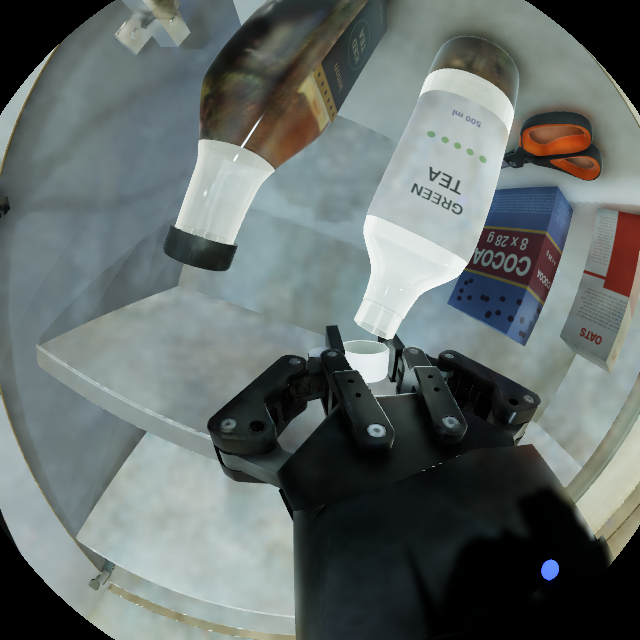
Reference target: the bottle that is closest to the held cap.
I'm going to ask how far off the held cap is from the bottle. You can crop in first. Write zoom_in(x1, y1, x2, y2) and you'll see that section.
zoom_in(320, 300, 420, 400)
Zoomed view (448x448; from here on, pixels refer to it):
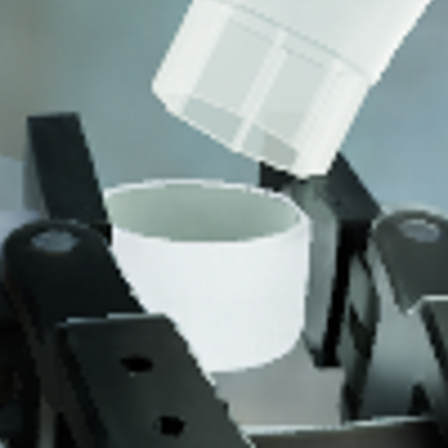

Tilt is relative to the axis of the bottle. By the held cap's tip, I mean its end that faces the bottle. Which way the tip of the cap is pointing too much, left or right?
It points too much to the left.

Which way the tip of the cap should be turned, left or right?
It should be turned to the right.

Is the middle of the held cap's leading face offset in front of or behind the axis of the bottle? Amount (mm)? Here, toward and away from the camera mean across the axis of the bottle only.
Unclear from this view: somewhere between 10 mm in front and 3 mm behind. I'd look again from closer, or from another side.
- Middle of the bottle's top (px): (238, 130)
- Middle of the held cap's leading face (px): (197, 211)
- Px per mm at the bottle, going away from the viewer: 1.4
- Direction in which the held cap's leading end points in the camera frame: [0.00, -0.98, -0.19]

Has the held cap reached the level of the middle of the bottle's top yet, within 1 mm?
No
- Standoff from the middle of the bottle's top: 12 mm
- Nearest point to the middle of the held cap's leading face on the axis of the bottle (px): (197, 210)
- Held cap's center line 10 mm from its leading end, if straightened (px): (163, 274)
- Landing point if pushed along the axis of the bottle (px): (238, 131)
